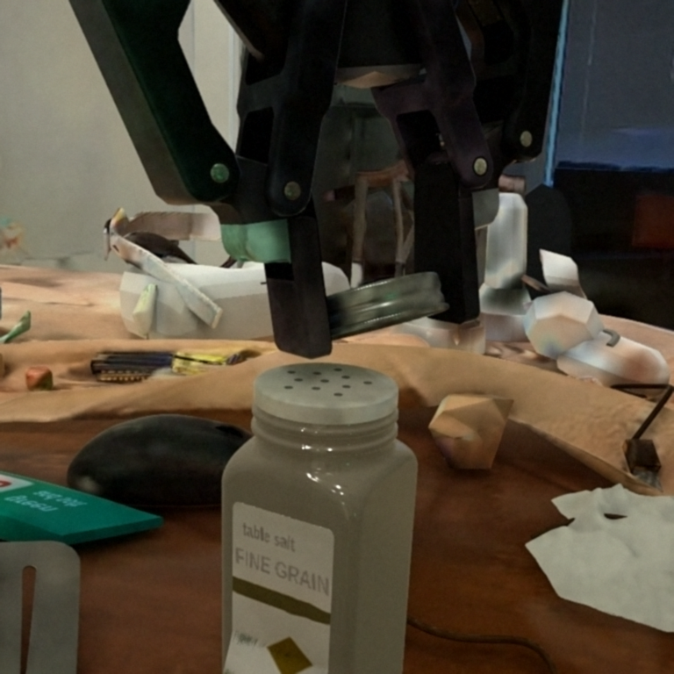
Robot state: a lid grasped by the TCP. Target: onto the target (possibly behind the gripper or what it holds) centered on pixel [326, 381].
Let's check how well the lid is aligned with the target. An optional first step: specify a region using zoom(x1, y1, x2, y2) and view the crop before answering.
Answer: zoom(90, 150, 510, 570)
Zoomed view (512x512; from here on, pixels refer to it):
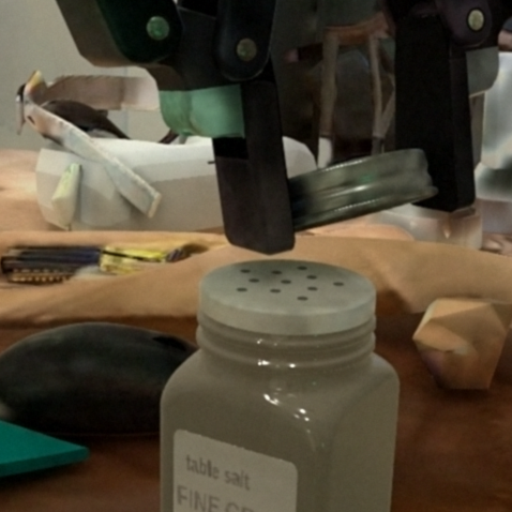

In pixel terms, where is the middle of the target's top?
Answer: [288, 282]

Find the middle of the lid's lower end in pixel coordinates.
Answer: [348, 217]

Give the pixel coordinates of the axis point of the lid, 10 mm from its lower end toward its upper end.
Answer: [337, 177]

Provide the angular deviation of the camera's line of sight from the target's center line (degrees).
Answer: 73

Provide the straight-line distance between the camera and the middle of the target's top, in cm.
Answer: 20.8 cm

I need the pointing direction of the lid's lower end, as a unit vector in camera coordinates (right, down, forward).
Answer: [0.25, 0.97, -0.03]

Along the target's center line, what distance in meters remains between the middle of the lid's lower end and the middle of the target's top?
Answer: 0.0102 m

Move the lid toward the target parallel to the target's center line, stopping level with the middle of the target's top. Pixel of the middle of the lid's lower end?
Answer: [345, 258]

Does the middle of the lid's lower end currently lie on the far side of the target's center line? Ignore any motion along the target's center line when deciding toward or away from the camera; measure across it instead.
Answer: Yes

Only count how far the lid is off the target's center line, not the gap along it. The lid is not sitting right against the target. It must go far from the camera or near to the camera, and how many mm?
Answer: Near to the camera, by 21.5 mm.

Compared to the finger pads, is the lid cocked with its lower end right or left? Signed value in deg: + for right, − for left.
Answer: 0

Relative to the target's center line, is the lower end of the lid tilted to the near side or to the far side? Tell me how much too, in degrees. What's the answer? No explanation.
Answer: 16 deg to the near side

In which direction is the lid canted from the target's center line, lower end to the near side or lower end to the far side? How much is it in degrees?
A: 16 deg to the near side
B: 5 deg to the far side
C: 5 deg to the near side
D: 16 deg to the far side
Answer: A
